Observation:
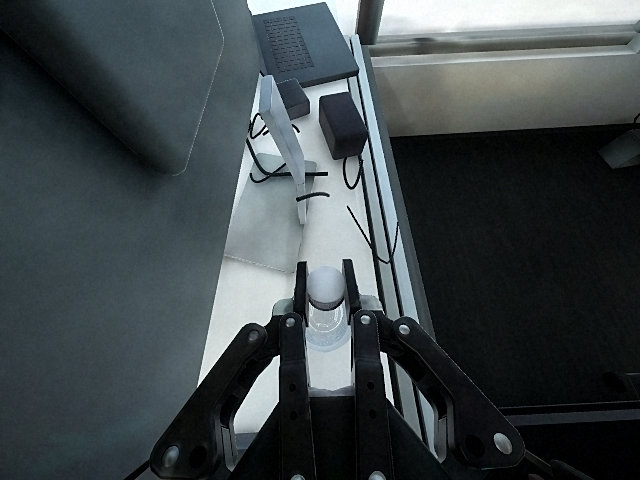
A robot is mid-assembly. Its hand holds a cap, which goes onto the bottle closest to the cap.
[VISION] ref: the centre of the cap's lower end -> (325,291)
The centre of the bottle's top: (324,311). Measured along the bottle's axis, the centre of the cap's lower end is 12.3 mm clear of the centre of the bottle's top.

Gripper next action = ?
Tilt the cap's back end 9 degrees toward the bottom of the picture, pivoting on its leading end. Move the cap 1.0 mm to the left and 12.6 mm toward the bottom of the picture. Then guide it straight on.
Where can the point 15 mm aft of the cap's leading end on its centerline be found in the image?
(325,284)
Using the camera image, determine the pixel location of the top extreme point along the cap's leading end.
(325,273)
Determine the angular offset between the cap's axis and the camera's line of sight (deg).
18 degrees
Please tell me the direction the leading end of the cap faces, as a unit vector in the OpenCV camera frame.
[0.03, 0.51, 0.86]
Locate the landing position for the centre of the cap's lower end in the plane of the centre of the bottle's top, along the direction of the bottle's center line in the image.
(325,293)
